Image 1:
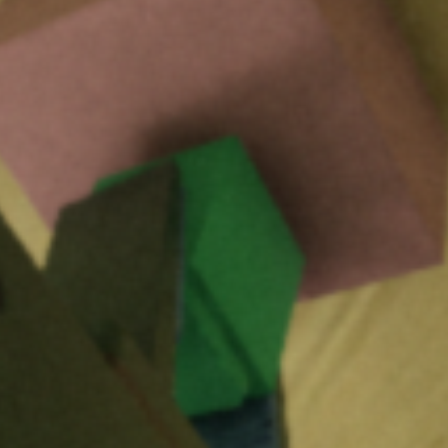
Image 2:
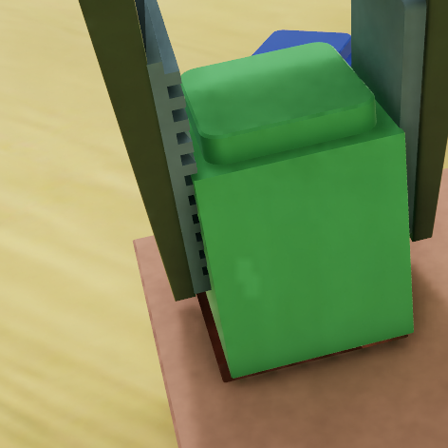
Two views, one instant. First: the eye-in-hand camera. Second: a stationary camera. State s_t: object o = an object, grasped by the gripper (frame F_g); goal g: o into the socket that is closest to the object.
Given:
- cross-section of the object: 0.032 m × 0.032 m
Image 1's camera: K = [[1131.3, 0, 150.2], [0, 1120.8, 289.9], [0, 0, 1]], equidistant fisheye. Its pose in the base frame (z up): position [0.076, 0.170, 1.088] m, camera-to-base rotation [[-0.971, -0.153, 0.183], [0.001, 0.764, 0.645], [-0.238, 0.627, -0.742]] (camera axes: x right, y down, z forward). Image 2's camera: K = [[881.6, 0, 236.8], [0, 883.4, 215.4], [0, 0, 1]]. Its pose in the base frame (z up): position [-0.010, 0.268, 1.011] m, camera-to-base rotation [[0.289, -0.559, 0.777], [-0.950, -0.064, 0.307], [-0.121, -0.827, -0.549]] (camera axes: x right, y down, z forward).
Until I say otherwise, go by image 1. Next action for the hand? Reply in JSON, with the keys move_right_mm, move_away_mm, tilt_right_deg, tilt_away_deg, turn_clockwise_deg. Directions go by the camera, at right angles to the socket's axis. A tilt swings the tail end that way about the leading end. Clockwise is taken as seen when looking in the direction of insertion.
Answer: {"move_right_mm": 0.0, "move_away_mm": 1.7, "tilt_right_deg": 0, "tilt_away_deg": -1, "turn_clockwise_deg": -1}

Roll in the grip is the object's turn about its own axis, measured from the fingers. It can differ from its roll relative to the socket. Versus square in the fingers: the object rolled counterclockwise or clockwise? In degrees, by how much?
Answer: 0 degrees
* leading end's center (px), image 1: (201, 219)
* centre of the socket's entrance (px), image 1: (200, 223)
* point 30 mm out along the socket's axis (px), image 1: (166, 318)
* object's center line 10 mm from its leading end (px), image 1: (190, 249)
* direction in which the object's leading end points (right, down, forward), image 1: [0.25, -0.64, 0.72]
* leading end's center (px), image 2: (299, 300)
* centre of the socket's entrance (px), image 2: (291, 301)
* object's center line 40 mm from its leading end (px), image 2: (273, 103)
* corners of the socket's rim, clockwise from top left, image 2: (189, 271), (347, 234), (409, 336), (223, 383)
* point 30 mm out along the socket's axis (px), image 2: (275, 161)
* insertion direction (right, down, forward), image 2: [0.12, 0.83, 0.55]
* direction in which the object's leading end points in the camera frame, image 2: [0.14, 0.83, 0.54]
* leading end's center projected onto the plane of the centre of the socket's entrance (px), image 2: (299, 303)
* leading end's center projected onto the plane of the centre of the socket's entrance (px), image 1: (202, 217)

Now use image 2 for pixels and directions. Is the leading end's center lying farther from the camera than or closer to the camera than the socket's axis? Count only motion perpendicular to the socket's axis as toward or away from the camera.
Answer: closer
